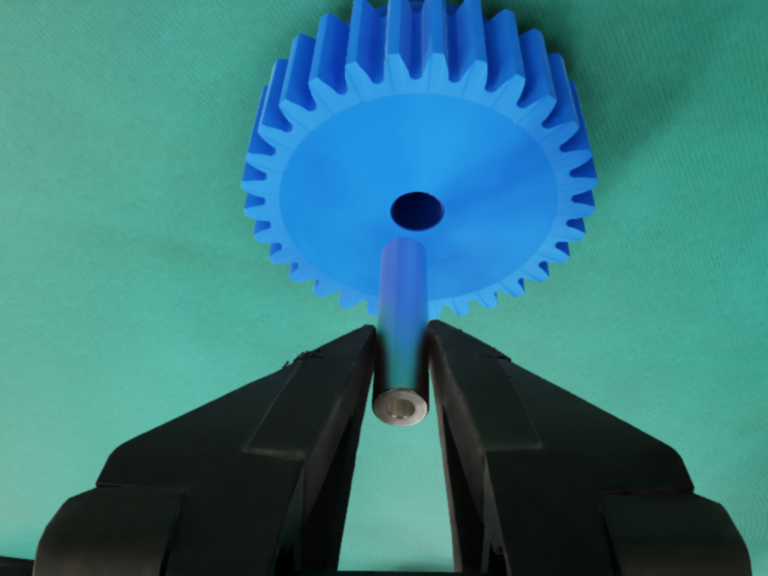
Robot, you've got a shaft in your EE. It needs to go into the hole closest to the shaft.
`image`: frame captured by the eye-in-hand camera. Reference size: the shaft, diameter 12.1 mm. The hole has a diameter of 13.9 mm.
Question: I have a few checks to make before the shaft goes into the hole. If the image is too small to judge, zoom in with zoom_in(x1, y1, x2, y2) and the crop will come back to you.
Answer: zoom_in(230, 150, 560, 480)
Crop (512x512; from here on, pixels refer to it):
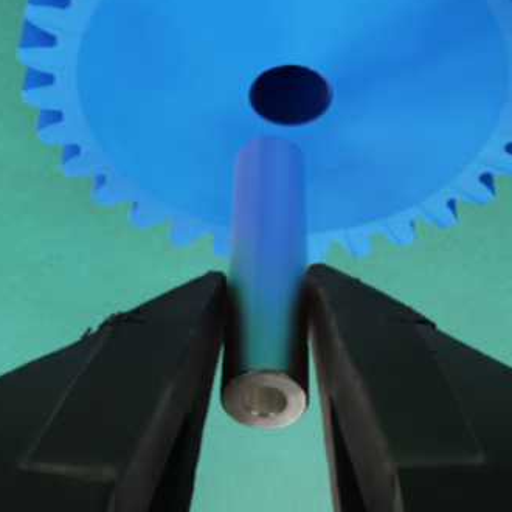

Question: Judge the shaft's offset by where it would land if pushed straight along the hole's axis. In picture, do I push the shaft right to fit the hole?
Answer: Yes

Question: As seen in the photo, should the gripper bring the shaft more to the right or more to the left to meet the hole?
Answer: It should bring it more to the right.

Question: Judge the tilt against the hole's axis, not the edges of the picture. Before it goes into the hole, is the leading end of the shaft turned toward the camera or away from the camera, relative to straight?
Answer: away

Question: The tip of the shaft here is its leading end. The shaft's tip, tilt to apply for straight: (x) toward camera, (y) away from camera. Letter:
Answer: x

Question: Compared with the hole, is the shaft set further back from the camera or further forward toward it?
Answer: Further back

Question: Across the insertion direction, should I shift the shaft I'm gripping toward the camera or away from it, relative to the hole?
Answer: I should shift it toward the camera.

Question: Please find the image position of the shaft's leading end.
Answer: (270, 162)

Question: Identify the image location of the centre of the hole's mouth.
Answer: (290, 96)

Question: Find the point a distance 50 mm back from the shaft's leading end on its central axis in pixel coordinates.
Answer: (264, 382)

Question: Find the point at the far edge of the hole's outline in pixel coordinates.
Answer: (289, 124)

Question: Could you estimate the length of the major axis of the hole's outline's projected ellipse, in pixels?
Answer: 78 px

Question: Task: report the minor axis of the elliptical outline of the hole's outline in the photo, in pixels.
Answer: 57 px

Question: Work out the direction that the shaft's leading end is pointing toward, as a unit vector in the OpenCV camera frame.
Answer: [0.04, -0.64, 0.77]

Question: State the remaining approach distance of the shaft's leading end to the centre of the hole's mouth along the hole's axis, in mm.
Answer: 14.8 mm

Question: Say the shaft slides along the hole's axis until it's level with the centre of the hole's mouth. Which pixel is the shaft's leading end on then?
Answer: (271, 103)
